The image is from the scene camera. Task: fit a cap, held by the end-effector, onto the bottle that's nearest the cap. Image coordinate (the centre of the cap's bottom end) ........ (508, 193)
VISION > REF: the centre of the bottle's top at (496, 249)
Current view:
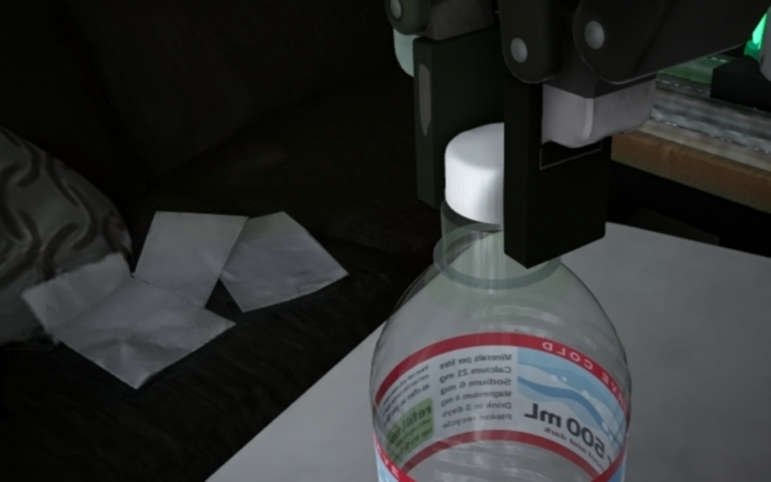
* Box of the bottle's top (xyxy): [434, 219, 561, 284]
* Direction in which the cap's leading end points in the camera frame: [0.07, 0.86, 0.50]
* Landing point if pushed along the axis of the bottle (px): (509, 245)
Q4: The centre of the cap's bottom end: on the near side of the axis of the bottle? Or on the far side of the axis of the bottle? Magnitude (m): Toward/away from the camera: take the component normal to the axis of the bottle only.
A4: Far side, 0.0020 m
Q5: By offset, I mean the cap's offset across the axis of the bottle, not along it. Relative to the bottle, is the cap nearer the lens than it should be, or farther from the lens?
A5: Farther
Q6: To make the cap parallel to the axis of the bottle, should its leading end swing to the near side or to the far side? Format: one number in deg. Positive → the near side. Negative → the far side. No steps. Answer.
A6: 1
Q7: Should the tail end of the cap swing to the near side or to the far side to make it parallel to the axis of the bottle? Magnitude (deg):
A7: Far side, 1°
